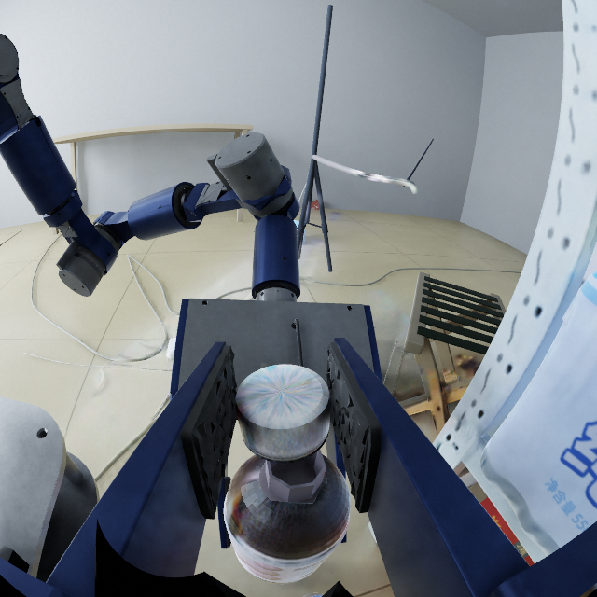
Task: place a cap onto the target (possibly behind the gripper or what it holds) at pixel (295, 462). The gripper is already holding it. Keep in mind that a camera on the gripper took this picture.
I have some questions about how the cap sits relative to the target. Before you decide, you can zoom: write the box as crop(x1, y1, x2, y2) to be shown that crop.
crop(210, 350, 360, 500)
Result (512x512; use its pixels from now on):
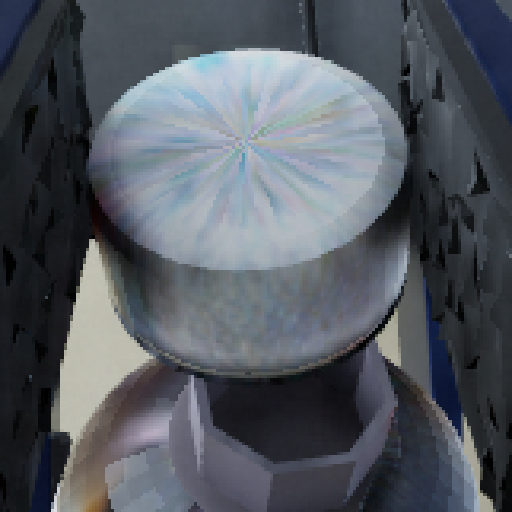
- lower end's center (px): (256, 262)
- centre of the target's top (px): (292, 384)

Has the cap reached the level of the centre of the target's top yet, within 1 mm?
no
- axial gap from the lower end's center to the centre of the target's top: 27.1 mm
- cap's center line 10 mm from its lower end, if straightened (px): (262, 203)
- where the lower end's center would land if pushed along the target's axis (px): (242, 386)
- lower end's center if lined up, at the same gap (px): (315, 260)

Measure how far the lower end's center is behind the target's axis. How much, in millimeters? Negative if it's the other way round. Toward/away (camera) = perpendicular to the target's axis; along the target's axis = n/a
-1.5

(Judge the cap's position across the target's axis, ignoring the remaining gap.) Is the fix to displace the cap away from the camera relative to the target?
Yes

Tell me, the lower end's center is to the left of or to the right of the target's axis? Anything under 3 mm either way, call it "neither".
left

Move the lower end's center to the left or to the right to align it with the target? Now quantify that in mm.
6.2 mm right
